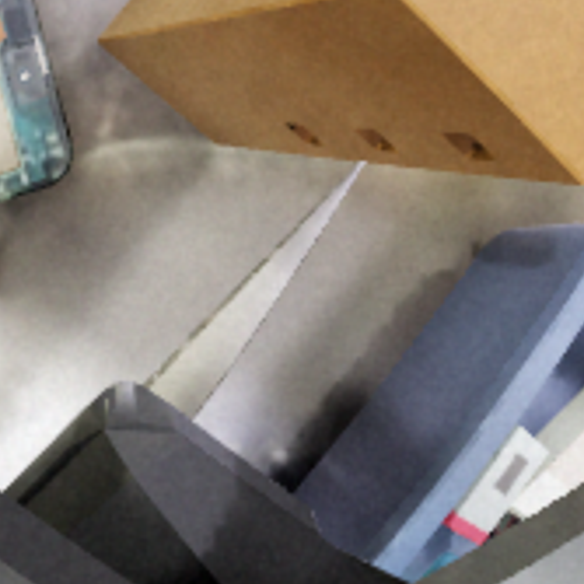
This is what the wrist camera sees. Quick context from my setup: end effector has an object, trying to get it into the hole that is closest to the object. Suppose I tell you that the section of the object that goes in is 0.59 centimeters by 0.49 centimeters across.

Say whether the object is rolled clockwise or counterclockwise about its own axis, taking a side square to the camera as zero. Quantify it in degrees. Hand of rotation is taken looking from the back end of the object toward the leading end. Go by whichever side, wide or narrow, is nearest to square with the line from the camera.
Unclear from this view: probably between 35 deg clockwise and 10 deg counterclockwise. I'd look again from closer, or from another side.
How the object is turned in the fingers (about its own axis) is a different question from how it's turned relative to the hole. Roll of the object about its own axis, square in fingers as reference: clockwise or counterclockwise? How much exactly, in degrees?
Can't tell exactly from this view: somewhere between 19 deg clockwise and 26 deg counterclockwise. I'd look again from closer, or from another side.
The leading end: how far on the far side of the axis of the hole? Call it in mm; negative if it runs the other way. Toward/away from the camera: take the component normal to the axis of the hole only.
+4
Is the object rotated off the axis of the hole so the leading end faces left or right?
Right
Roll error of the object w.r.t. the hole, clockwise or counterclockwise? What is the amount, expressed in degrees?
Unclear from this view: somewhere between 4 deg clockwise and 41 deg counterclockwise. A closer look or another angle would help.
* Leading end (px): (362, 161)
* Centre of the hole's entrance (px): (375, 140)
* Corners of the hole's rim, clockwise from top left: (351, 127), (374, 128), (400, 152), (376, 150)
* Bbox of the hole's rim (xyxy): [351, 127, 400, 152]
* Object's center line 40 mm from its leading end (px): (204, 358)
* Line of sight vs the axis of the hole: 73 deg
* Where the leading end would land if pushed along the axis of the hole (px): (372, 146)
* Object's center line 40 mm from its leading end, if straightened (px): (215, 366)
